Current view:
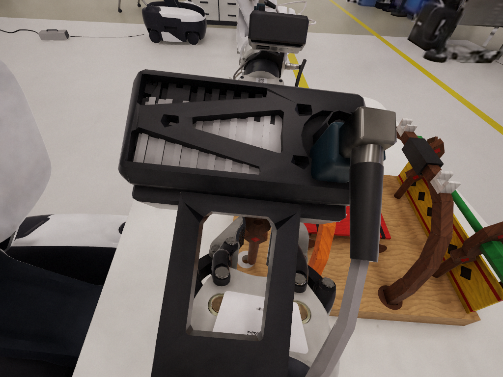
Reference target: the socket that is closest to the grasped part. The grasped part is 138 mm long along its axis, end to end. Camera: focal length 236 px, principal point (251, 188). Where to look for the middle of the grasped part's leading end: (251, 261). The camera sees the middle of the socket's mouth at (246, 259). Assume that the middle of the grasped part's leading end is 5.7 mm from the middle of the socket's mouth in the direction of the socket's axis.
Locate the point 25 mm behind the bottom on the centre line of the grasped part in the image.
(252, 253)
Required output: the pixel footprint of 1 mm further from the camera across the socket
0.7
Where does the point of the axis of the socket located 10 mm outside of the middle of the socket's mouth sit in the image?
(246, 255)
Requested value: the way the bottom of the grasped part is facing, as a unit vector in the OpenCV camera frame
[-0.06, 0.61, 0.79]
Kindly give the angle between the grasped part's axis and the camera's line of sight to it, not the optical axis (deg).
20
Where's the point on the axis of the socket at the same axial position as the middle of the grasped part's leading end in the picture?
(246, 257)
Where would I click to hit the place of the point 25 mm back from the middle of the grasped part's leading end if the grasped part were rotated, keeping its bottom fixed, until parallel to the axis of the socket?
(252, 252)
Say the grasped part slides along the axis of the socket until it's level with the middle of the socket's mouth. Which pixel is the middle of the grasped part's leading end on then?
(251, 263)
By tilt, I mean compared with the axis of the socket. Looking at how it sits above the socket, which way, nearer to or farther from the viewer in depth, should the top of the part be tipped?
Away from the viewer
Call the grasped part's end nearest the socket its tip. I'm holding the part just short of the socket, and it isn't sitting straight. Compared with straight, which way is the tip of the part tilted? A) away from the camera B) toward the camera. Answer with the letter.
A
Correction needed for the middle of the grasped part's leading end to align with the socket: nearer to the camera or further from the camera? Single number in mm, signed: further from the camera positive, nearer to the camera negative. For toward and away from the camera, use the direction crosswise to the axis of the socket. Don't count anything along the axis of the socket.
5.0
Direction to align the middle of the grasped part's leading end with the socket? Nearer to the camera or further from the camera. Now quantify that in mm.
5.0 mm further
